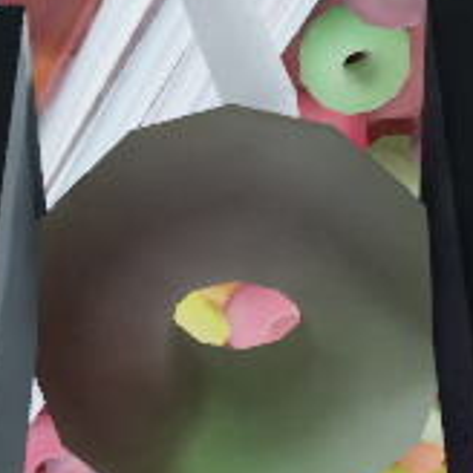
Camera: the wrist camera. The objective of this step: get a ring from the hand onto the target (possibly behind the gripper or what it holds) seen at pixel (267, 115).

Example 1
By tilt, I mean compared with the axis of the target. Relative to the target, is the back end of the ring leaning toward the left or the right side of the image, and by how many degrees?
Toward the left side, 10.0 degrees

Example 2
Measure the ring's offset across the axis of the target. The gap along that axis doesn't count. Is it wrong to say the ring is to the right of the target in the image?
Yes

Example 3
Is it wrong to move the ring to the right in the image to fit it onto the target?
No

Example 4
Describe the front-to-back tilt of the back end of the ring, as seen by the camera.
Leaning toward the camera

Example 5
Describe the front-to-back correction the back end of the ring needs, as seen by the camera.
Leaning away from the camera

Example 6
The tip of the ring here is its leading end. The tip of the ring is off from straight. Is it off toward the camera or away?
away

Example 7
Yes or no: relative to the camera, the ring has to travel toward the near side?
Yes

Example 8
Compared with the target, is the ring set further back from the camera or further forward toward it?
Further back
